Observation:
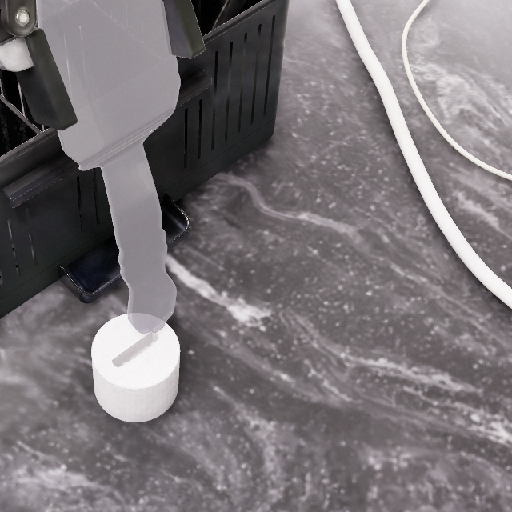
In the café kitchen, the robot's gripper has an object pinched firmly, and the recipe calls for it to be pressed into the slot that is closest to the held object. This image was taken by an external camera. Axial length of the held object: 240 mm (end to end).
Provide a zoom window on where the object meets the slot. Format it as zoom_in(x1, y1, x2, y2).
zoom_in(30, 200, 230, 400)
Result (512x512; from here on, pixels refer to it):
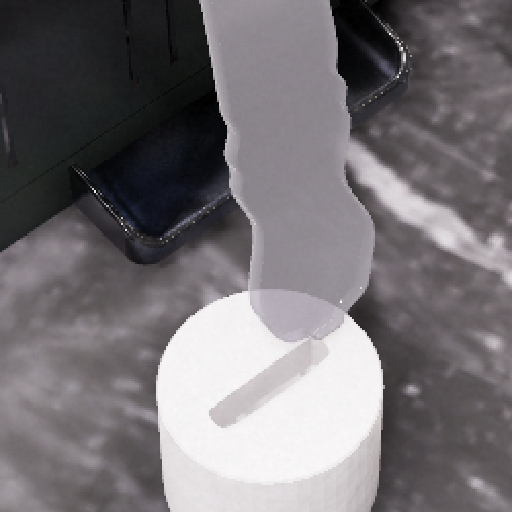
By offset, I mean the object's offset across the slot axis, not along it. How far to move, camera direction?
10.5 mm toward the camera.
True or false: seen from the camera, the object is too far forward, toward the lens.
False
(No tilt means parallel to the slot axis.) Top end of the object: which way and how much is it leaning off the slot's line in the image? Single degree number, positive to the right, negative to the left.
-7.4°
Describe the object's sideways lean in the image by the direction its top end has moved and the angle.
Left, 7.4°
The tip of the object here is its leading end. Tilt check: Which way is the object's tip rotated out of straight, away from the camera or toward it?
The tip is rotated 10.1° toward the camera.
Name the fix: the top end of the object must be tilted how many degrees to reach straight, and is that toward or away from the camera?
10.1 degrees toward the camera
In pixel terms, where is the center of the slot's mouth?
(270, 382)
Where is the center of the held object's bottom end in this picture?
(327, 331)
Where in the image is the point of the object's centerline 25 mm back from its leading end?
(310, 240)
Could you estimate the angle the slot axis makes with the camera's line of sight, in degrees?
30.3
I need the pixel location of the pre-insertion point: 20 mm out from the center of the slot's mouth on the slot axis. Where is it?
(269, 326)
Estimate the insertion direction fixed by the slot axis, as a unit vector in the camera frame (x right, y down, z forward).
[-0.08, 0.58, 0.81]
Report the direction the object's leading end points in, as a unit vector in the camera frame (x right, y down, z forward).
[0.06, 0.70, 0.71]
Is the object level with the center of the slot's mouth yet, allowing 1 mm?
yes
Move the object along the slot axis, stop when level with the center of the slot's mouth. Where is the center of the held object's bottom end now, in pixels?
(327, 334)
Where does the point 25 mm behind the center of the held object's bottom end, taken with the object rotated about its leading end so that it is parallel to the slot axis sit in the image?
(328, 259)
